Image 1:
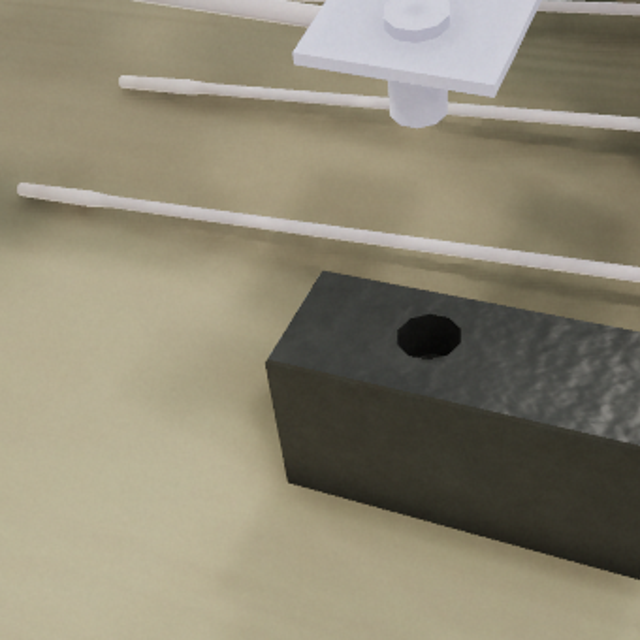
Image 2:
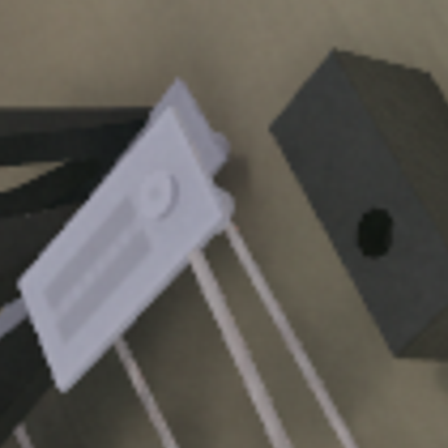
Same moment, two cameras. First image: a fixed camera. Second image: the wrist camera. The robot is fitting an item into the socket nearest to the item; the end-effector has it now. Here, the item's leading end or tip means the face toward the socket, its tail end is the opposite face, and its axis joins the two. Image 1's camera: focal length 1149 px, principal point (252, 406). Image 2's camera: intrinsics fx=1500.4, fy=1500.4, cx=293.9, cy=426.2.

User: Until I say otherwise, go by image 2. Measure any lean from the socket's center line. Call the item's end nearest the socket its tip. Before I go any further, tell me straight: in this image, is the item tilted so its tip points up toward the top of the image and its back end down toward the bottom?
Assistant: No
